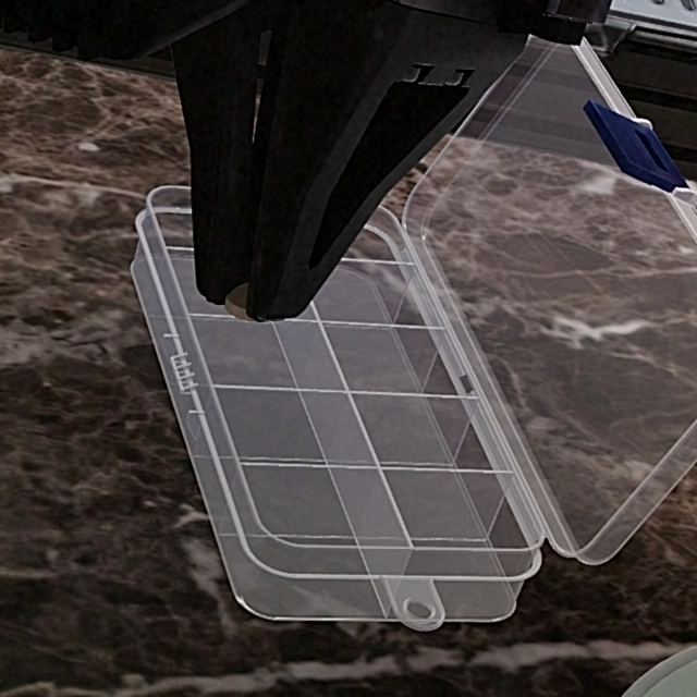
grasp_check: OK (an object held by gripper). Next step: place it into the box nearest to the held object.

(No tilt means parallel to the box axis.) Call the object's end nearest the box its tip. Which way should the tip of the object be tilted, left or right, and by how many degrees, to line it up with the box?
Left, 8 degrees
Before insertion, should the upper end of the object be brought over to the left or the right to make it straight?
right
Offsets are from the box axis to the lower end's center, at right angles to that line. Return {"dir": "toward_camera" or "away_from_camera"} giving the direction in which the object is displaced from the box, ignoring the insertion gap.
{"dir": "away_from_camera"}
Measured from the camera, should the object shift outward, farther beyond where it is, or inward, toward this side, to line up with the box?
Inward
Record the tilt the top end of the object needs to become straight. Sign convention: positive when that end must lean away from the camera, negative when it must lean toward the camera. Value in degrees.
-4°
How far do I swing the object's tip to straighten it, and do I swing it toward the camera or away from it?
4°, away from the camera
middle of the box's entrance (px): (267, 352)
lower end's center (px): (251, 313)
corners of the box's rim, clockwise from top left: (189, 315), (318, 322), (346, 390), (212, 384)
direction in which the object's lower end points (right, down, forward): [-0.13, 0.85, 0.51]
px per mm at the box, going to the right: 4.6
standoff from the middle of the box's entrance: 5 mm
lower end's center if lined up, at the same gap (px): (272, 335)
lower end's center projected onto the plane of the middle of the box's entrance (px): (245, 331)
